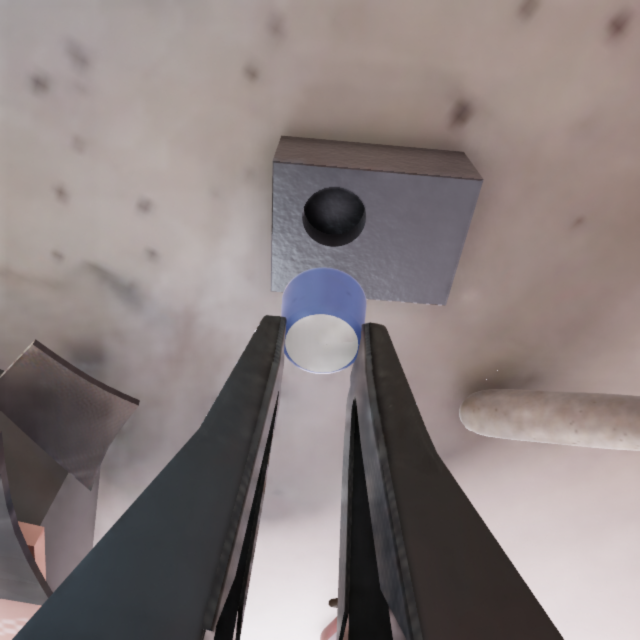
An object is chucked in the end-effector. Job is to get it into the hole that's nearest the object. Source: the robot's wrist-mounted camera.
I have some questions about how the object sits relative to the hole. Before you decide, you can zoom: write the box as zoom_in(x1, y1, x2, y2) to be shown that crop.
zoom_in(200, 150, 480, 430)
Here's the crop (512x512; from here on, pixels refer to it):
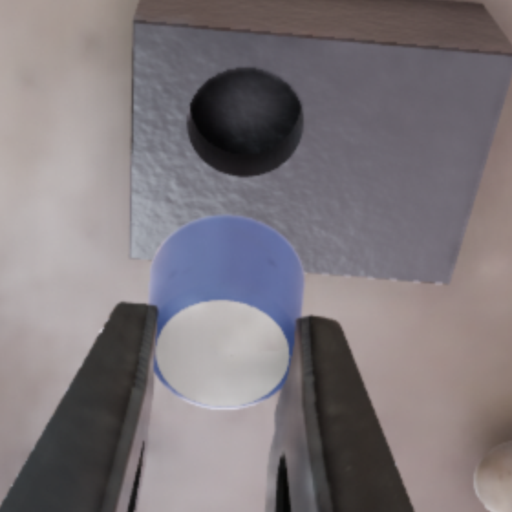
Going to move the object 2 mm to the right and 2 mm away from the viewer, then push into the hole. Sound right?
No. Swing the object's back end 3 degrees away from the viewer, pivoting on its leading end. Then make that move, and slide it straight in.
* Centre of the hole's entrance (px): (245, 124)
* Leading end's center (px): (226, 282)
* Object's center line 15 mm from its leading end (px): (222, 353)
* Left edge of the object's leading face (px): (149, 280)
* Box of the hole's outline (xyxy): [187, 68, 303, 176]
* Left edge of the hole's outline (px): (186, 123)
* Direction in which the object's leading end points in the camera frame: [0.04, -0.56, 0.83]
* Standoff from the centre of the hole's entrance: 53 mm
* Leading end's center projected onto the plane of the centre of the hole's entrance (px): (232, 111)
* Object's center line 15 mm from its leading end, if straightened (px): (223, 358)
